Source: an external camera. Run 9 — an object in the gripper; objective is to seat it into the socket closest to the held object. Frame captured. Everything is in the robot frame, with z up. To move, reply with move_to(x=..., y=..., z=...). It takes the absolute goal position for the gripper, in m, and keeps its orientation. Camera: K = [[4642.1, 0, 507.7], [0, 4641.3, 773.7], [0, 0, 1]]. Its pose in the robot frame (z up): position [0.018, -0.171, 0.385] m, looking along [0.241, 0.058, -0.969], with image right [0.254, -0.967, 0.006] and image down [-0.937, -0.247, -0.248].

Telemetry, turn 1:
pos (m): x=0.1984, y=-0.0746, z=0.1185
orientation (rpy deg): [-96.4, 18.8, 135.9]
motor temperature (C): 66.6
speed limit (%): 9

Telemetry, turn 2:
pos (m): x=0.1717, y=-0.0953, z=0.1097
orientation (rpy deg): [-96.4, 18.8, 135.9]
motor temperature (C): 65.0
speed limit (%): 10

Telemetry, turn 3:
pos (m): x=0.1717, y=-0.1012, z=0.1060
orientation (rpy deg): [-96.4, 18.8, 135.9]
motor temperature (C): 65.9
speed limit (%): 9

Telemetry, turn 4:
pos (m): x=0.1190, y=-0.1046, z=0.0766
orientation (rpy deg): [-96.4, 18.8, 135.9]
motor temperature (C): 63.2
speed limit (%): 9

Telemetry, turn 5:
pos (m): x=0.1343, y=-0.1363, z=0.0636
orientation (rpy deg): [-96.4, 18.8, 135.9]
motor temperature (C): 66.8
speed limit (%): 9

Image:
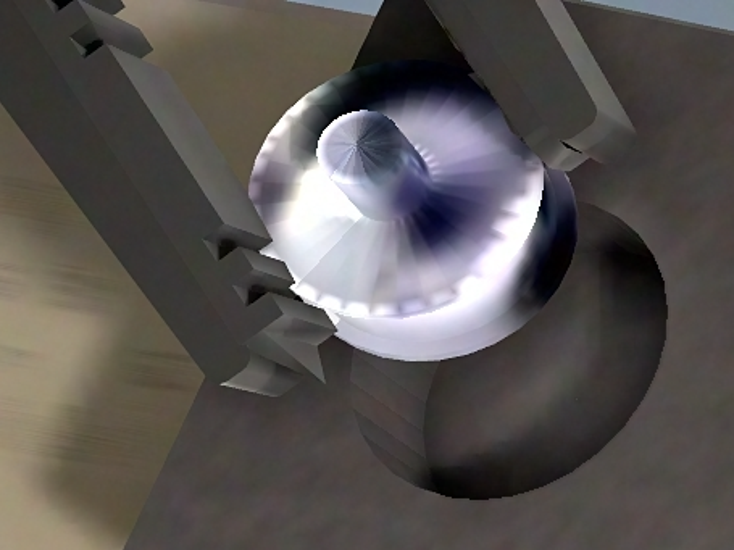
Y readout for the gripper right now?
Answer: -0.1363
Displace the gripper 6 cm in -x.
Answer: move_to(x=0.0743, y=-0.1363, z=0.0636)
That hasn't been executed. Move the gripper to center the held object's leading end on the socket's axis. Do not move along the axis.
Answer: move_to(x=0.1262, y=-0.1426, z=0.0681)
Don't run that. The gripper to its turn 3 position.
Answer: move_to(x=0.1717, y=-0.1012, z=0.1060)
